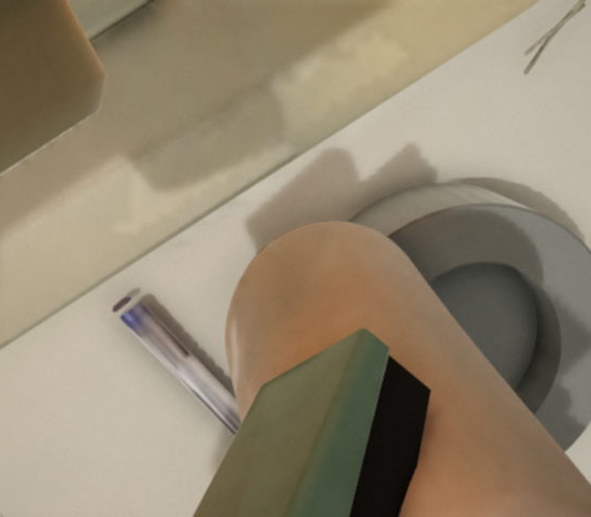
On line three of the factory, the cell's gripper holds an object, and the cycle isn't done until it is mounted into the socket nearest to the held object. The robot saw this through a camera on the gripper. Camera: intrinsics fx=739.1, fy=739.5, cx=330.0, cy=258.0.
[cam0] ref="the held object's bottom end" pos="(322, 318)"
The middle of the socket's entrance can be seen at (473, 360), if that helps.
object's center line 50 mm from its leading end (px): (364, 402)
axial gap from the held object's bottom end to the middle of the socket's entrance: 3 mm
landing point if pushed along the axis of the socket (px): (320, 314)
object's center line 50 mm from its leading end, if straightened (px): (364, 402)
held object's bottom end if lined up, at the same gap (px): (477, 364)
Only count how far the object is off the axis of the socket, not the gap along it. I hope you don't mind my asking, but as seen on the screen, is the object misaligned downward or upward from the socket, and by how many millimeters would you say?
Upward, 16 mm
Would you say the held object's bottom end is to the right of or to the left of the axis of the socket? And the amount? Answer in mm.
left, 44 mm
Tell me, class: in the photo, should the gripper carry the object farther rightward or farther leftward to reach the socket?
It should carry it farther rightward.
